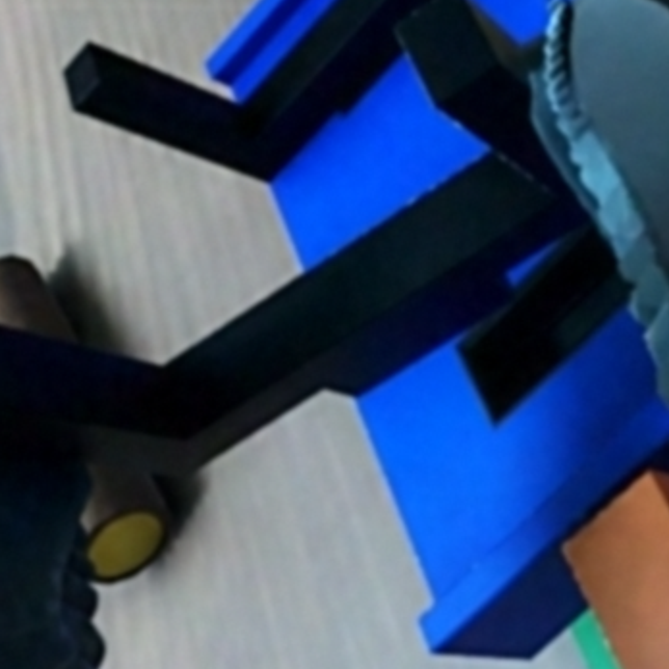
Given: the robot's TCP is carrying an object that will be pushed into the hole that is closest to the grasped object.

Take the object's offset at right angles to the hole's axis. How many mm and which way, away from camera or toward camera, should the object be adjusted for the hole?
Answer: 0.7 mm toward the camera.

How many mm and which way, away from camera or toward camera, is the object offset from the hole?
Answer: 0.7 mm away from the camera.

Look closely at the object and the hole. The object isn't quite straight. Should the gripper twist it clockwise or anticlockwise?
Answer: anticlockwise

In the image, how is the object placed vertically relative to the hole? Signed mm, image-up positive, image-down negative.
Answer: -3.7 mm

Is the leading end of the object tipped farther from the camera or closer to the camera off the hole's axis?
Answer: farther

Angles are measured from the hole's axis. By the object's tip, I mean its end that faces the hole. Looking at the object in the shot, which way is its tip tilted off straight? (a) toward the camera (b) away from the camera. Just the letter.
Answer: b

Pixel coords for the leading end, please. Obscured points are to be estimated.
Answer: (430, 318)

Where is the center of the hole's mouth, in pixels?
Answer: (543, 318)

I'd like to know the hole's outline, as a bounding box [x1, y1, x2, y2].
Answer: [462, 221, 631, 416]

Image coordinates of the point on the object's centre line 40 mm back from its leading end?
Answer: (210, 225)

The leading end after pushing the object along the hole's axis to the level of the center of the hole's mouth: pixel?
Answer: (529, 349)

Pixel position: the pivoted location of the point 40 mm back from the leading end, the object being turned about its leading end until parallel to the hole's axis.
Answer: (112, 217)
